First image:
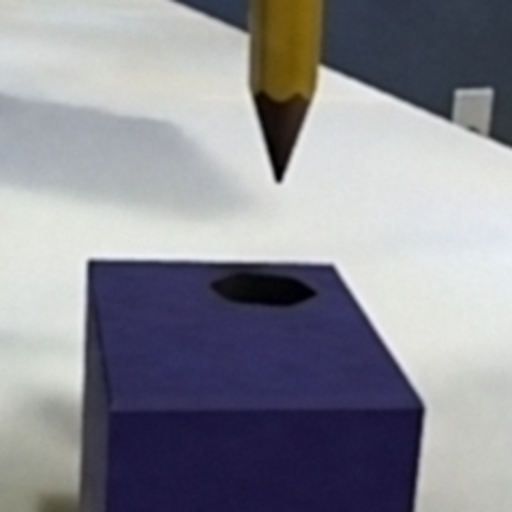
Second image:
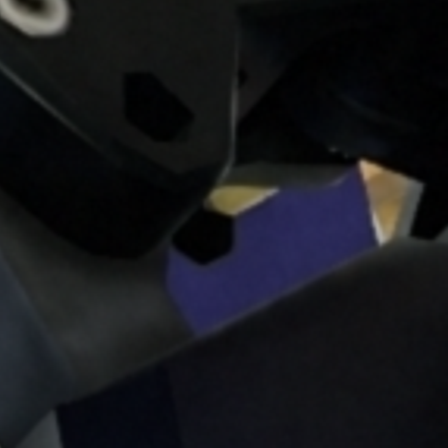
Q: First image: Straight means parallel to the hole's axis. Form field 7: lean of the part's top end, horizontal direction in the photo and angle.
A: Left, 1.6°
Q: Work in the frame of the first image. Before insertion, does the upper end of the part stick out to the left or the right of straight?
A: left
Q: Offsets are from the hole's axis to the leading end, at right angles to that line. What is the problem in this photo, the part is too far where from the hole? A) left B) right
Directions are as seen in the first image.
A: B
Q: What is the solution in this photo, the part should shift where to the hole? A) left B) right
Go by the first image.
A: A
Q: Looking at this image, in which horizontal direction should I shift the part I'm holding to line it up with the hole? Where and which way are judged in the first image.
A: To the left.
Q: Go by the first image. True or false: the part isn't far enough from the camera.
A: False
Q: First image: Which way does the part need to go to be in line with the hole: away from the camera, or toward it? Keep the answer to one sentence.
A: It needs to go toward the camera.
